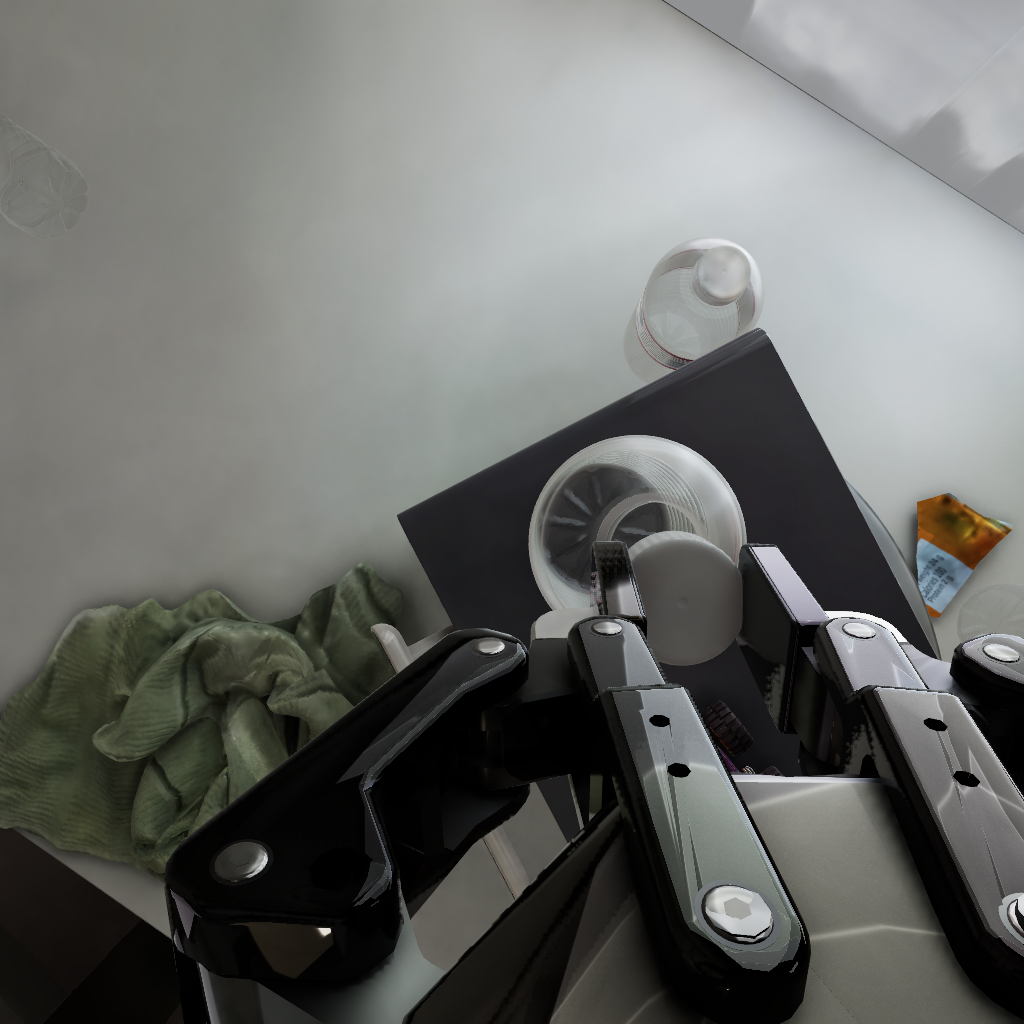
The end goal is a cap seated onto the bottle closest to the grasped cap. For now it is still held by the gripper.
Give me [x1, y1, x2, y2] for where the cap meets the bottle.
[530, 460, 810, 740]
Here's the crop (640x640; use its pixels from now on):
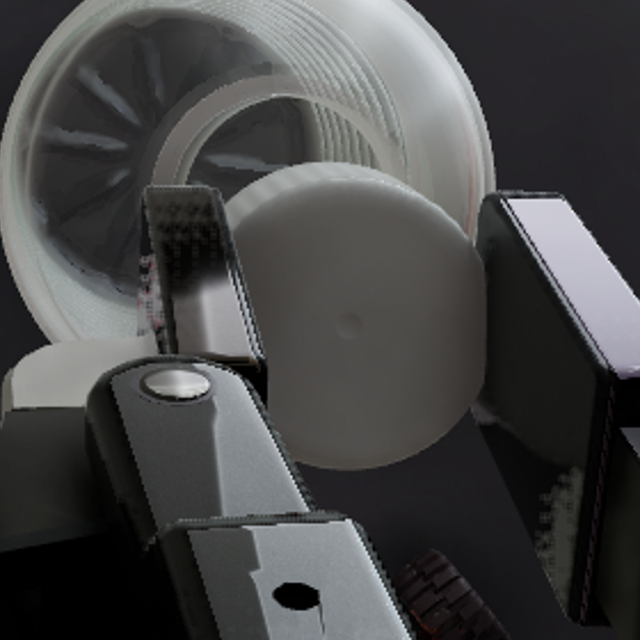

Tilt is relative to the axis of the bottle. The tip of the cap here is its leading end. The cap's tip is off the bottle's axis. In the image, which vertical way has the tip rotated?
Up

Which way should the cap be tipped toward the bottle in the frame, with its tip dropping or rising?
dropping

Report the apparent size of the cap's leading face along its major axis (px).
286 px

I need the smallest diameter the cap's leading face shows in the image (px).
279 px

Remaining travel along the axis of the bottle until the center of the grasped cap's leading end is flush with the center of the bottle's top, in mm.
Hard to tell when looking along the axis: roughly 15 to 36 mm. A side view would help.

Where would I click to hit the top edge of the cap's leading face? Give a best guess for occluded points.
(328, 161)

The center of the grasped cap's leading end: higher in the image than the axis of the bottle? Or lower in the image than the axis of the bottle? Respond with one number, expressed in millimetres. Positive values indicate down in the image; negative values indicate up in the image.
+8.1

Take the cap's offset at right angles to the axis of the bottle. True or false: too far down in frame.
True

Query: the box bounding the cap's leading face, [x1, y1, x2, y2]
[185, 162, 469, 442]

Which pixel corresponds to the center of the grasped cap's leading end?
(326, 303)

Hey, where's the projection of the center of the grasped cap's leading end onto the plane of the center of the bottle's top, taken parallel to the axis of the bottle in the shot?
(288, 275)

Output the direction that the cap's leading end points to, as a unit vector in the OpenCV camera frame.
[0.05, -0.06, 1.00]

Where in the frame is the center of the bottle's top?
(280, 203)

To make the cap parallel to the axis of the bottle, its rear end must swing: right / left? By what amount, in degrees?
0°
